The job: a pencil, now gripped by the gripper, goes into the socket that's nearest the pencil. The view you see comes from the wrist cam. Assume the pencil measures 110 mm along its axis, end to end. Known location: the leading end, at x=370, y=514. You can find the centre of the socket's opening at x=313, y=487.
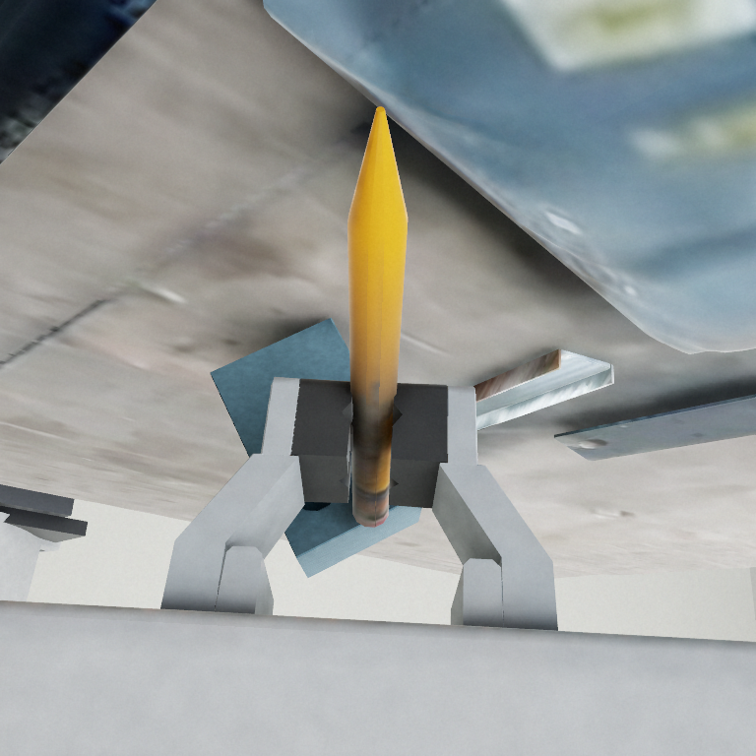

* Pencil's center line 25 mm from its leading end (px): x=371, y=461
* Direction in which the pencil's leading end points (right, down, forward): [-0.02, 0.57, 0.82]
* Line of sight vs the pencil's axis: 25 degrees
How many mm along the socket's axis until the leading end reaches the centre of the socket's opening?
Can't tell exactly from nearly end-on: roughly 0 to 15 mm. A look from the side would settle it.
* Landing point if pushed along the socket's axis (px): x=370, y=517
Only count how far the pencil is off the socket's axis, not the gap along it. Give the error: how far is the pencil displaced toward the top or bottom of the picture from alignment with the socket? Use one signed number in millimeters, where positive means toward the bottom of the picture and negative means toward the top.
+7.0 mm
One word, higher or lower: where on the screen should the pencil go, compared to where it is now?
higher
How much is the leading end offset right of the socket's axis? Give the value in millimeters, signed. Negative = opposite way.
13.5
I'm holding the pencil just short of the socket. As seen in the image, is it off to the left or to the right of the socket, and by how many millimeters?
To the right, 13.5 mm
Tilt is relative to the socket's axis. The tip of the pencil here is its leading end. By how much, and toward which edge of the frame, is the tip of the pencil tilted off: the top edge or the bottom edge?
14° toward the bottom edge
